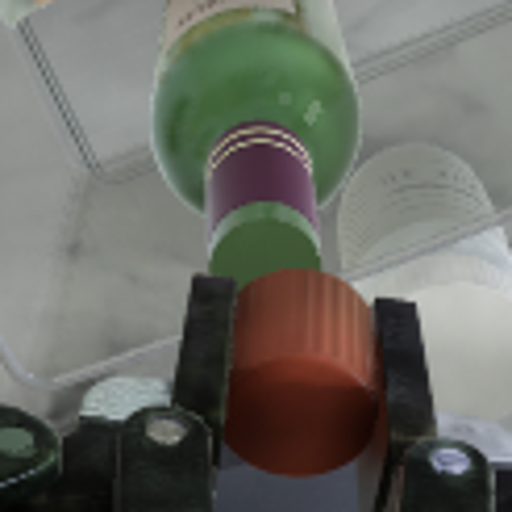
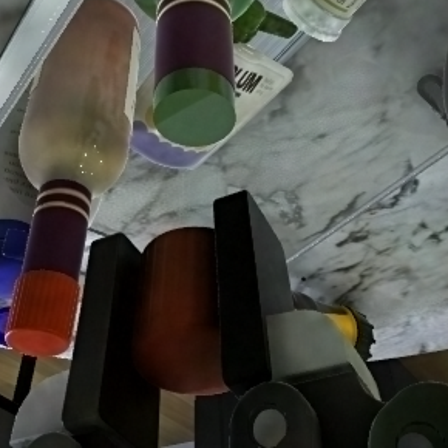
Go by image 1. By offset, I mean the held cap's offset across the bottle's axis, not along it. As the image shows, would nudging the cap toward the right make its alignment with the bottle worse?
Yes
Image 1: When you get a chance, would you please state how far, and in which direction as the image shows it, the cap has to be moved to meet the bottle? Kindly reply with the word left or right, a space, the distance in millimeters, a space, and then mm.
left 4.6 mm
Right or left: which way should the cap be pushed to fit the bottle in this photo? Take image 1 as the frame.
It should be pushed to the left.
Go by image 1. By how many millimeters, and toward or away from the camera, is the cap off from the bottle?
6.5 mm toward the camera.
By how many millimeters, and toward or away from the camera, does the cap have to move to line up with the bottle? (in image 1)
6.5 mm away from the camera.
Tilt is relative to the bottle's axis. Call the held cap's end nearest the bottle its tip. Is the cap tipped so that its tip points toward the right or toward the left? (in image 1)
Its tip points toward the right.
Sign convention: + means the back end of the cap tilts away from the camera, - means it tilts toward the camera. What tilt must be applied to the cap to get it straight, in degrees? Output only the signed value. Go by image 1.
-6.7
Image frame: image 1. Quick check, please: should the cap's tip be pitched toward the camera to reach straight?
No
